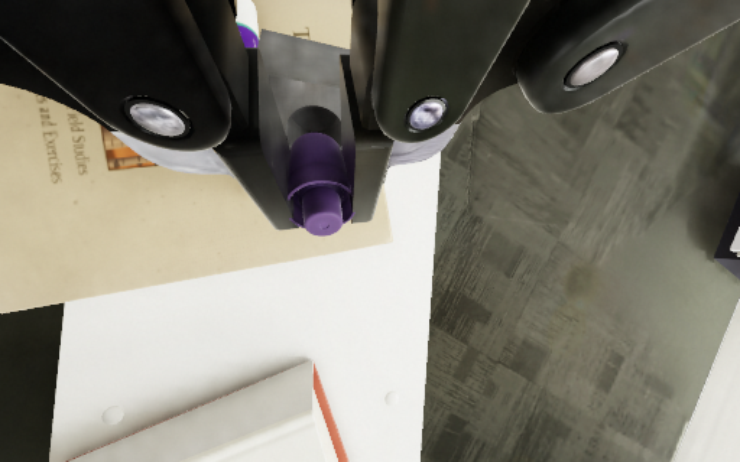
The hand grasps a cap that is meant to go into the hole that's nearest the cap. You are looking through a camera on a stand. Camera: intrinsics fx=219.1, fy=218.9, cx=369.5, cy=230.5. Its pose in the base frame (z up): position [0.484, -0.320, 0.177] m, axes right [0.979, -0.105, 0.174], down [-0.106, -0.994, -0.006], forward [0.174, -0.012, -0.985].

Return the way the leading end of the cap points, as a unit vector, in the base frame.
[-0.01, 0.79, -0.61]
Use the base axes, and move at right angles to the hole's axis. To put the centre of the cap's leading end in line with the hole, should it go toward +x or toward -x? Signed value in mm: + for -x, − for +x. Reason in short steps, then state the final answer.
Move to the right ≈ 0.4 mm, along [1.00, -0.02, -0.03]
Move away from the viewer ≈ -0.2 mm, along [-0.04, -0.54, -0.84]
x: 0.4 × 1.0 + -0.2 × -0.04 = 0.4 mm
So: -0.4
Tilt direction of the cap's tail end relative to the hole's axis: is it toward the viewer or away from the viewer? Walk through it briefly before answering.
If it were straight, the cap would be seen about 38° from end-on
It's seen about 33° from end-on
Its tail end leans 38 - 33 = 5° toward the viewer, so its leading end points away from the viewer
So: Toward
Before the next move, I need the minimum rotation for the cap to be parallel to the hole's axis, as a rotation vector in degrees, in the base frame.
[5, 0, -1]
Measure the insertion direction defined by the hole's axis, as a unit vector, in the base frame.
[0.00, 0.84, -0.54]
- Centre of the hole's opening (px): [316, 134]
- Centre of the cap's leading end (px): [316, 156]
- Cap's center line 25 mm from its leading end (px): [322, 214]
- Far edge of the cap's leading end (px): [318, 176]
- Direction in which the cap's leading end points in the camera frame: [-0.20, -0.78, 0.59]
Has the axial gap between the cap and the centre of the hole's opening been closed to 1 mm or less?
No
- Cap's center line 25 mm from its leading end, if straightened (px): [322, 219]
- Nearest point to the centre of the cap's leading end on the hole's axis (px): [318, 155]
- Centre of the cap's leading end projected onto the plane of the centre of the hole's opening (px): [314, 135]
